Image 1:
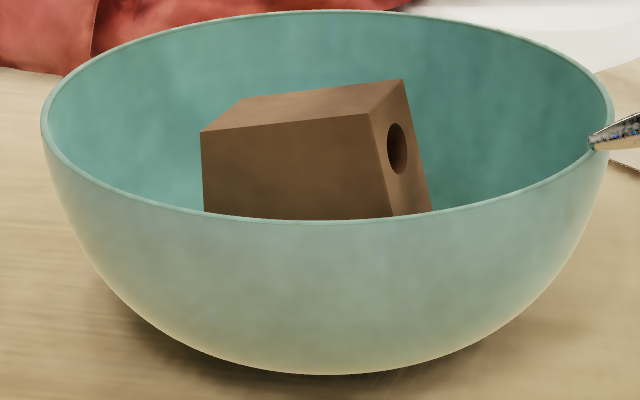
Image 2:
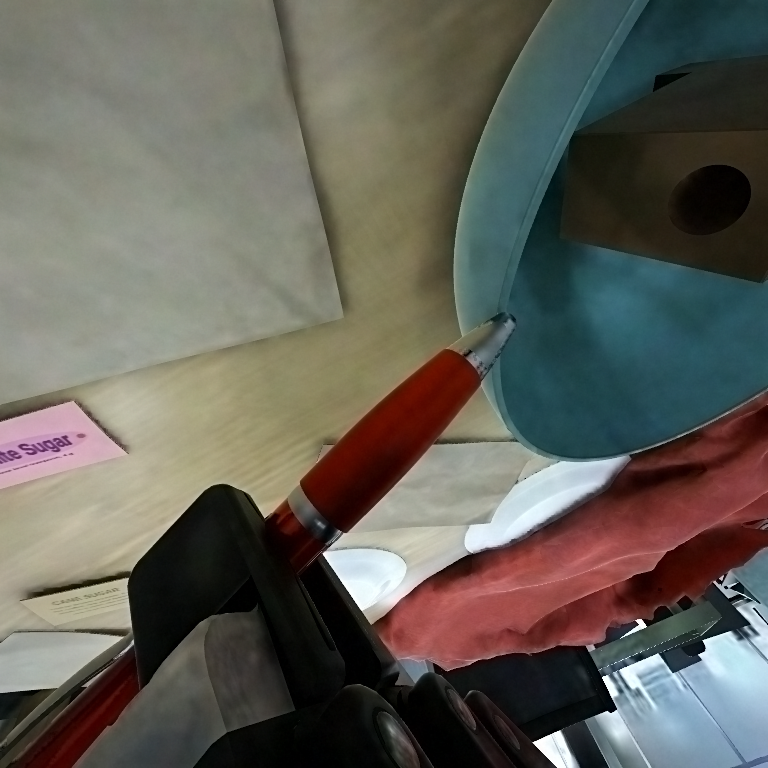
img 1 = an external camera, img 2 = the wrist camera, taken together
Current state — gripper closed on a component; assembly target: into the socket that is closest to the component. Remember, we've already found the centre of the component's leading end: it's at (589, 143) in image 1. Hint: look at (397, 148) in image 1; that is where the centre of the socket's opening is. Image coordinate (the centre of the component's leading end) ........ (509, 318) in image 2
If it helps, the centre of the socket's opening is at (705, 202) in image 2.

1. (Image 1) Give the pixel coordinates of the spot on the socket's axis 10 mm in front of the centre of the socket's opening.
(430, 145)

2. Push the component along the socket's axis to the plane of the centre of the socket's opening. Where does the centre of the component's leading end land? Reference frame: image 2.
(677, 211)

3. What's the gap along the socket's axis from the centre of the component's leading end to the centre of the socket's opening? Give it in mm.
53.7 mm

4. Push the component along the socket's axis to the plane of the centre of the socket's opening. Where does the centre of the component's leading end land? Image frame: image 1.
(403, 160)

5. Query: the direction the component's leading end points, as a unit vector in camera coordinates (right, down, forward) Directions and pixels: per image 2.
[0.71, -0.69, 0.16]

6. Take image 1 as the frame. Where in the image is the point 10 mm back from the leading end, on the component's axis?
(626, 133)

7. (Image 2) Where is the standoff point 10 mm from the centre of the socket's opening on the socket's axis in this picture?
(676, 220)

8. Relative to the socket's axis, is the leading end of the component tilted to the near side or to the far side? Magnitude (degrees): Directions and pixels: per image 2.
Near side, 3 deg

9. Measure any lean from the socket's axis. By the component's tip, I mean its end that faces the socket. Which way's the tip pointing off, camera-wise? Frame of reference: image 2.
Toward the camera.

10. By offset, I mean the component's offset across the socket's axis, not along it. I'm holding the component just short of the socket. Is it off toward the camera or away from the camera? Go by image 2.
It's off away from the camera.

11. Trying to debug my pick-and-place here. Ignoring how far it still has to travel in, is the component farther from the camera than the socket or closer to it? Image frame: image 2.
Farther

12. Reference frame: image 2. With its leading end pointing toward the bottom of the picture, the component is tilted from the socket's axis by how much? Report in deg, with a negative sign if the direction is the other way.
-12

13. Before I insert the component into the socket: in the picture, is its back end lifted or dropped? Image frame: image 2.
Dropped

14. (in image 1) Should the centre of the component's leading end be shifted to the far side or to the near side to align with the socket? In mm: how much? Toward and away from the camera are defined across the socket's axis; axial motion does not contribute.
Near side, 4.1 mm
